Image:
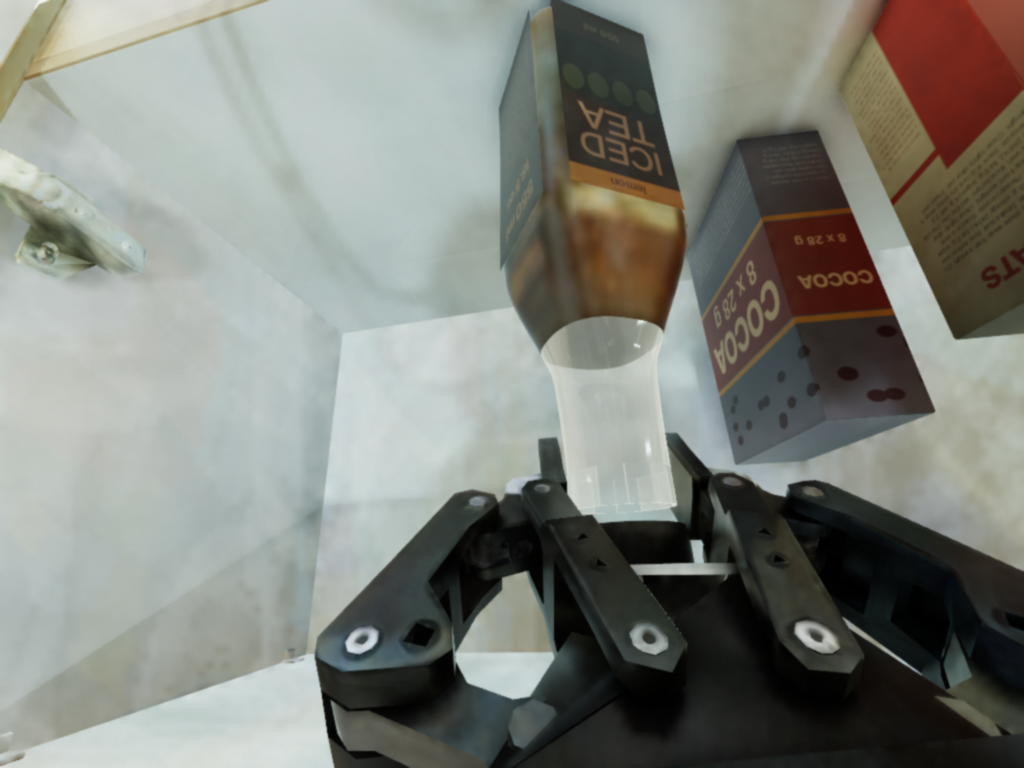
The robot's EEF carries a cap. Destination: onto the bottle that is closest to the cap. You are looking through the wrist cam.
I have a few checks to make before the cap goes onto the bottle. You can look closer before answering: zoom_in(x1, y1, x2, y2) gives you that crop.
zoom_in(490, 400, 680, 590)
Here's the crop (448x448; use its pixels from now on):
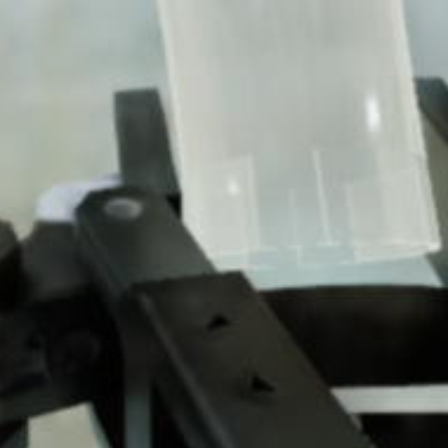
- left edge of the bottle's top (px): (188, 264)
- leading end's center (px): (311, 304)

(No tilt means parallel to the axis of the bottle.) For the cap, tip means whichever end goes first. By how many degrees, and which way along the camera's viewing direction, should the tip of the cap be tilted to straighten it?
4.2° toward the camera
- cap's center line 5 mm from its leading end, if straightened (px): (316, 342)

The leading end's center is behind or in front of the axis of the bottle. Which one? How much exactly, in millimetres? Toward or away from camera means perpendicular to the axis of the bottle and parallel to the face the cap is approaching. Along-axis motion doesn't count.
Hard to tell from this view: probably between 13 mm in front and 5 mm behind. A closer look or another angle would help.
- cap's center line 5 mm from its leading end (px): (316, 342)
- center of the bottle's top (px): (312, 256)
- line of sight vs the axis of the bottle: 85.7 degrees
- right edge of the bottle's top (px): (443, 248)
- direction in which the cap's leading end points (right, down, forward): [-0.02, -0.90, 0.43]
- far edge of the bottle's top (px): (313, 265)
